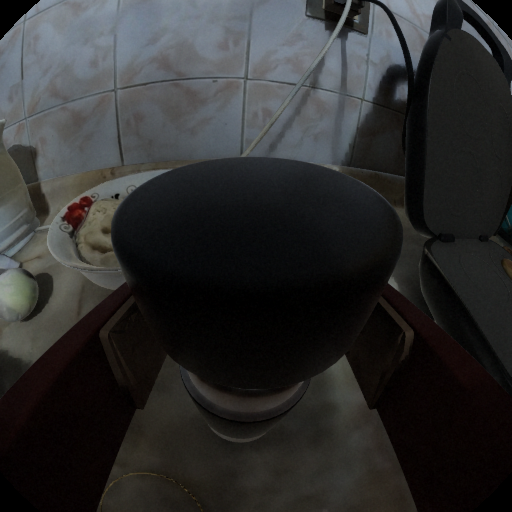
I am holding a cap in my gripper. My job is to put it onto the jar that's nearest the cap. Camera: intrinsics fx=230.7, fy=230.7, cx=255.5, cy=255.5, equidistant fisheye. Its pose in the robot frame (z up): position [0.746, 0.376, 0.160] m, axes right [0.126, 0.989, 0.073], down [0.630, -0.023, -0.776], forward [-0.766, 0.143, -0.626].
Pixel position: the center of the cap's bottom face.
[255, 282]

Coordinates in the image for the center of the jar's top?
[250, 322]

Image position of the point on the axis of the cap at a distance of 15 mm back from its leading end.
[257, 224]

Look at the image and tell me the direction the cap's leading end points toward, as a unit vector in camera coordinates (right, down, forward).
[-0.02, 0.79, 0.61]

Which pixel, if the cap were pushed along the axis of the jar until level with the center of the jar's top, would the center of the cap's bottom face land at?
[251, 321]

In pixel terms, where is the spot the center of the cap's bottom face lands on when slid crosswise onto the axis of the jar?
[254, 283]

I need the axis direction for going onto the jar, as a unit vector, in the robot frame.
[0.00, 0.00, -1.00]

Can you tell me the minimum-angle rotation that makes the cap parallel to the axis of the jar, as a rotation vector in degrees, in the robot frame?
[-3, 2, 0]

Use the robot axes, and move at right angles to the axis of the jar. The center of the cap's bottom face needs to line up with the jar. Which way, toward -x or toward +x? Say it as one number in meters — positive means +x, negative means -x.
0.000

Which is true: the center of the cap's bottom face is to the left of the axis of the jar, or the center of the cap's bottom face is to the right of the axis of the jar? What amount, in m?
0.000 m

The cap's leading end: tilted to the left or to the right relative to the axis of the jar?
right

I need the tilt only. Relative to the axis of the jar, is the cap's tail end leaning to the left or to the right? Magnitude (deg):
left, 3 degrees

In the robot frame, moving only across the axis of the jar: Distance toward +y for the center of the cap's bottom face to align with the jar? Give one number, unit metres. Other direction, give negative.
0.000

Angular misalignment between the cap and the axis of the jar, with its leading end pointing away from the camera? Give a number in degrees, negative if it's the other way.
-1

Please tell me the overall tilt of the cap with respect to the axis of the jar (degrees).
3 degrees
